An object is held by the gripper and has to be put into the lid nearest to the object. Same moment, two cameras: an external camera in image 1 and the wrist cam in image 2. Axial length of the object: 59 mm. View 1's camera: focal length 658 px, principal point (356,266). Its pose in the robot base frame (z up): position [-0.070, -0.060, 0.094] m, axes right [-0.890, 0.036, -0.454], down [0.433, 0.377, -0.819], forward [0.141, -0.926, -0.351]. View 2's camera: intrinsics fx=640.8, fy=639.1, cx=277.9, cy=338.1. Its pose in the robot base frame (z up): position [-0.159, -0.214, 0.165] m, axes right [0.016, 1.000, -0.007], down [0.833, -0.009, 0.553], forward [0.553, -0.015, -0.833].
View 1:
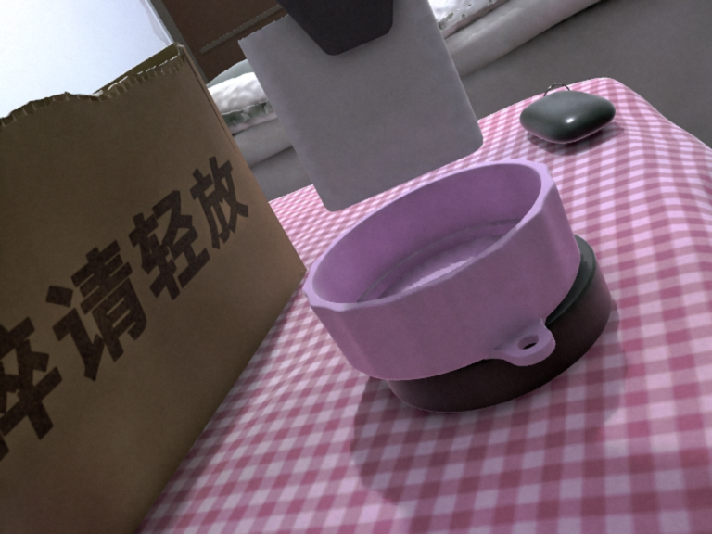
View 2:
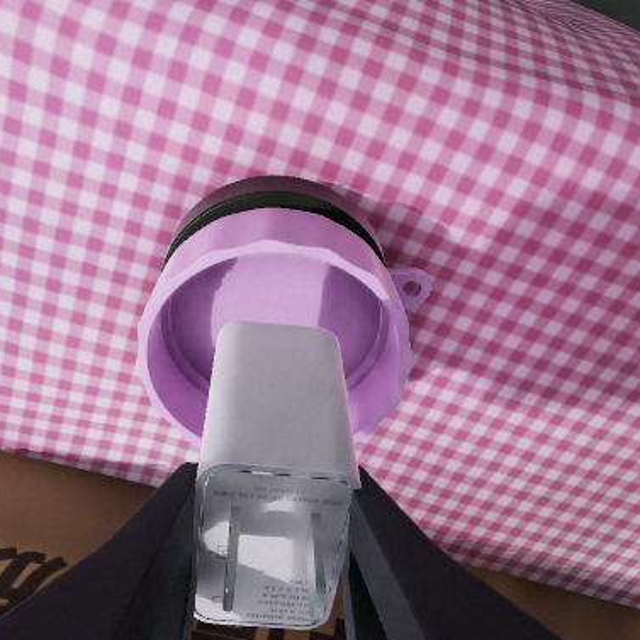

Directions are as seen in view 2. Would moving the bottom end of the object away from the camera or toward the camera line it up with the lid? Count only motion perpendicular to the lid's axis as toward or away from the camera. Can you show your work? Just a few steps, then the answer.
View 2: leading end at (270,396), lid at (274,366)
View 1: leading end at (405,168), lid at (421,228)
Let g be the gap along the axis, d the offset away from view 2's camera, and s the offset to the right in view 2
s ≈ -0.6 mm
In view 2 it looks 6.9 mm out along the axis: 0.59 g + 0.81 d = 6.9
In view 1 it looks 14.9 mm out along the axis: 0.94 g + 0.02 d - 0.35 s = 14.9
Solving: g = 15.7 mm, d = -2.9 mm
Answer: Away
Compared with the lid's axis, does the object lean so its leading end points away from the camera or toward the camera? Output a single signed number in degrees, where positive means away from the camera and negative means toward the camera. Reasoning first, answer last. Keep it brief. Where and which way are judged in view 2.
Leading end at (270,396)
50 mm back along its center line: (268,587)
If it were straight, that would be at (265,591)
The difference has a component of 3.9 px toward the camera
At about 3.83 px/mm, that's 3.9 / 3.83 = 1.0 mm
Its back end leans asin(1.0 / 50) = 1° that way, so its leading end points away from the camera
Answer: 1
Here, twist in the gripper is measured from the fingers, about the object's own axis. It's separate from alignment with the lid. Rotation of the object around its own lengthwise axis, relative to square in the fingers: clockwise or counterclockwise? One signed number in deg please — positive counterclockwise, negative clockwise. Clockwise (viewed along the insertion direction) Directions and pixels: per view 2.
-6
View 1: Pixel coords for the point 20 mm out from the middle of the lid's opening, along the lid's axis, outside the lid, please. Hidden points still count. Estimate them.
(386,159)
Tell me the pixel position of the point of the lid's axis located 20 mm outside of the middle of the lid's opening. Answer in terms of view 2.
(273,418)
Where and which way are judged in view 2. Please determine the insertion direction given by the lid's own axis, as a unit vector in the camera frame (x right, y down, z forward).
[0.01, -0.55, 0.83]
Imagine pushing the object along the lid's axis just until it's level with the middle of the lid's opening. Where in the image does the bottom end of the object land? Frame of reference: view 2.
(271,356)
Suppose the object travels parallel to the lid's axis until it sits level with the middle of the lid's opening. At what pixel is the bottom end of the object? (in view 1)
(431,222)
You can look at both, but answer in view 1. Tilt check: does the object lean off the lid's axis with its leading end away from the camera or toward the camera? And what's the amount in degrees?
Away, 1°
